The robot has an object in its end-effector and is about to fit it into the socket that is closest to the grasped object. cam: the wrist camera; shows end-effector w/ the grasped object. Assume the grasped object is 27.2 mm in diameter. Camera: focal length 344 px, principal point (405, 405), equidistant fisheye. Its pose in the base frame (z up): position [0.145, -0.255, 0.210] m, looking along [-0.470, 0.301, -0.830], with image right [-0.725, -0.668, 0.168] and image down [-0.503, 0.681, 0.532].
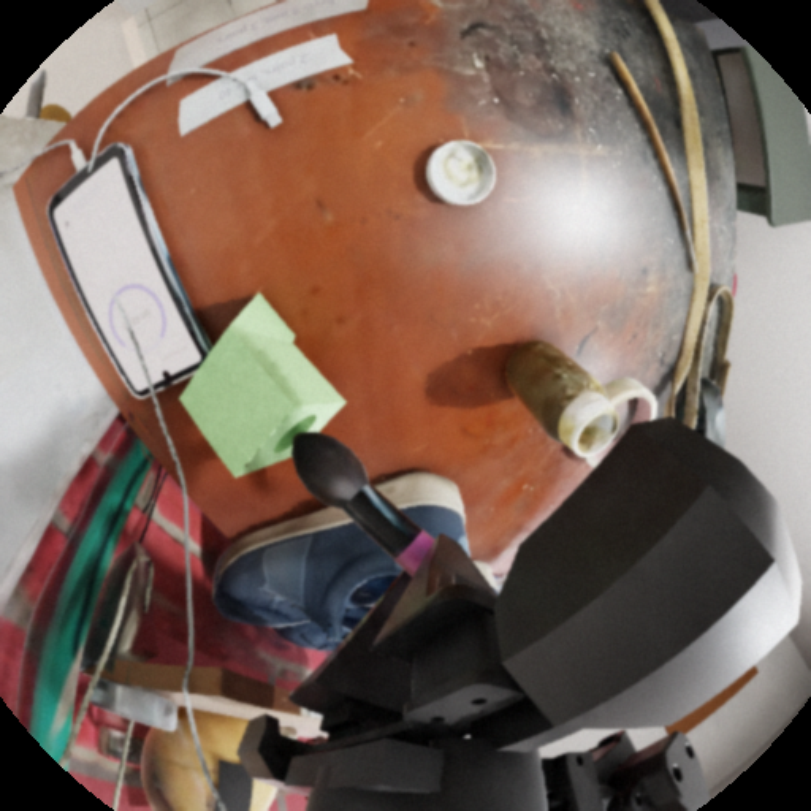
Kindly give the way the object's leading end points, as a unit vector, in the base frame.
[0.76, 0.12, -0.64]
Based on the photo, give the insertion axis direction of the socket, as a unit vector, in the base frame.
[0.82, 0.00, -0.57]
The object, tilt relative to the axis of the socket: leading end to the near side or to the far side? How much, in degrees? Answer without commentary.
Far side, 8°
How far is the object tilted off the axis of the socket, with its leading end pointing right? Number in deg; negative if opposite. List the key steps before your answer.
Leading end at (297, 436)
50 mm back along its center line: (374, 513)
If it were straight, that would be at (370, 516)
The difference has a component of 4.8 px right
At about 2.23 px/mm, that's 4.8 / 2.23 = 2.2 mm
Its tail end leans asin(2.2 / 50) = 3° that way, so its leading end points left
Final answer: -3
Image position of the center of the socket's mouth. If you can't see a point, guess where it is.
(295, 434)
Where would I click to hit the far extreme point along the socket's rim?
(299, 439)
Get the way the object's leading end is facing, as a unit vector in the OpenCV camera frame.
[-0.74, -0.64, 0.21]
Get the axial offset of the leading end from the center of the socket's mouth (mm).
3.9 mm
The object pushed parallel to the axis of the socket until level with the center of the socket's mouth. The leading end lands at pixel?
(291, 430)
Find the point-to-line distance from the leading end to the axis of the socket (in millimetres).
10.3 mm
